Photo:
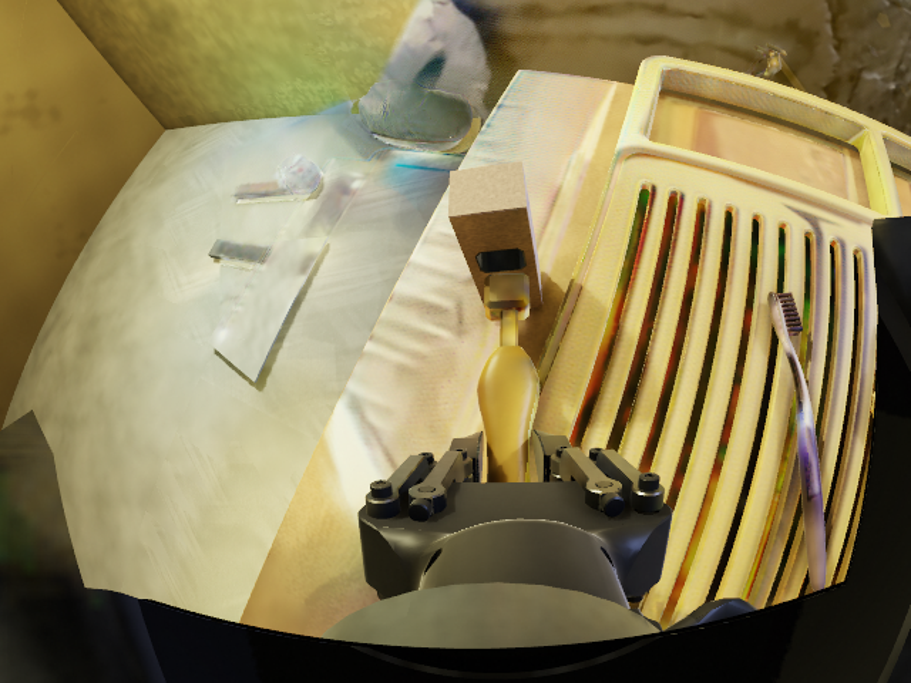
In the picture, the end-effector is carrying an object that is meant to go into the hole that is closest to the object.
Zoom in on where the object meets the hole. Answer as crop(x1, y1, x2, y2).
crop(420, 220, 660, 460)
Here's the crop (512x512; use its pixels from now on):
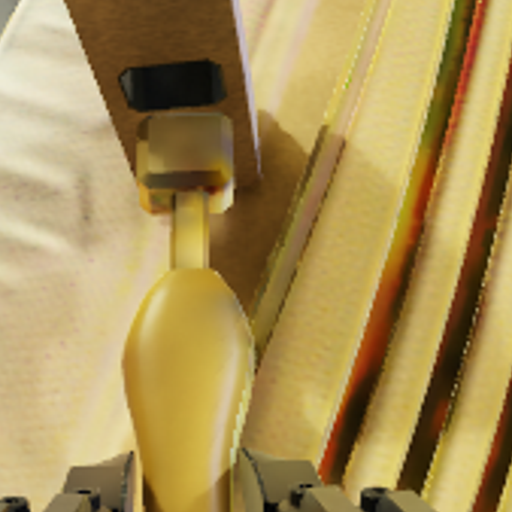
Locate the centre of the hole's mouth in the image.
(173, 87)
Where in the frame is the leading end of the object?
(184, 127)
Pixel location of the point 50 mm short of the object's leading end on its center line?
(191, 290)
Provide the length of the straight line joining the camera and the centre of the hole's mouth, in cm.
27.1 cm
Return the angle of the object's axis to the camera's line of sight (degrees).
55.8 deg
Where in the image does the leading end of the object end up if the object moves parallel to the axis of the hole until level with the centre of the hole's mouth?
(183, 99)
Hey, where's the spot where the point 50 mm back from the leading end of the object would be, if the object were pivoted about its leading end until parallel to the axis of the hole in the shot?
(190, 294)
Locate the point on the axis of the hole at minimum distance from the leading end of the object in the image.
(174, 116)
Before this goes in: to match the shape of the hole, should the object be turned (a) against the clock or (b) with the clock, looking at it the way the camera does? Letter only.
a
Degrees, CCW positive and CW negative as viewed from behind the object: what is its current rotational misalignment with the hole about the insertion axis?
-6.8°
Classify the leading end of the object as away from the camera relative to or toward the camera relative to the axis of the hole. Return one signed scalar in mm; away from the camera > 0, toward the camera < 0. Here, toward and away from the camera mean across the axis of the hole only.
+6.3
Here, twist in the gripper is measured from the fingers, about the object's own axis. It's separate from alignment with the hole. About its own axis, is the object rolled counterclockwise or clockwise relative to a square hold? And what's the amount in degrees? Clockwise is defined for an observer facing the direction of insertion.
Counterclockwise, 1.5 deg
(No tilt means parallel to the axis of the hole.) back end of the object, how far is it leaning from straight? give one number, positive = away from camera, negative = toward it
-2.3°
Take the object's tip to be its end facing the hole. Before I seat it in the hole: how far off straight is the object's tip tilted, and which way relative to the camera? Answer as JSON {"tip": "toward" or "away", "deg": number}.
{"tip": "away", "deg": 2.3}
